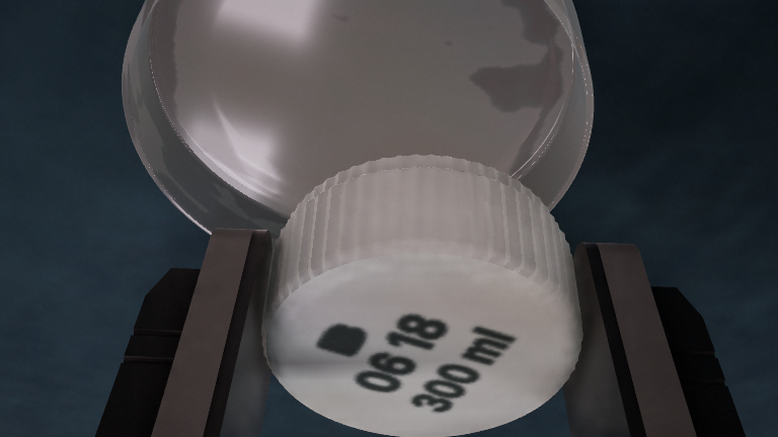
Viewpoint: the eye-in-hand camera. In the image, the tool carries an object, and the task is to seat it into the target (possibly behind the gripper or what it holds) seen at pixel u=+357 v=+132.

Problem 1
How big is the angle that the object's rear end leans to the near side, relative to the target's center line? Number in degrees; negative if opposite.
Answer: 0

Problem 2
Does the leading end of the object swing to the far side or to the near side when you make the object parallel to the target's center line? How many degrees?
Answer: 0°

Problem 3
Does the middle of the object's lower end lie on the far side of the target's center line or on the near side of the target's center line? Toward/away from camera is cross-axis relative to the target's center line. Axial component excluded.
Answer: far side
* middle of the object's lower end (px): [421, 258]
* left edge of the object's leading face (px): [281, 251]
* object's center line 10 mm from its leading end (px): [420, 314]
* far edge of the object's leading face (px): [413, 341]
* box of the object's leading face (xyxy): [282, 152, 561, 341]
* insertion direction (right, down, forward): [0.04, -0.71, 0.71]
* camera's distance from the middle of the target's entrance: 10.9 cm
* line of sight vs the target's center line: 39°
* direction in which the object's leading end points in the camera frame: [0.03, -0.71, 0.71]
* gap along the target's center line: 5 mm
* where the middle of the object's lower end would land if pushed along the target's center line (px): [421, 232]
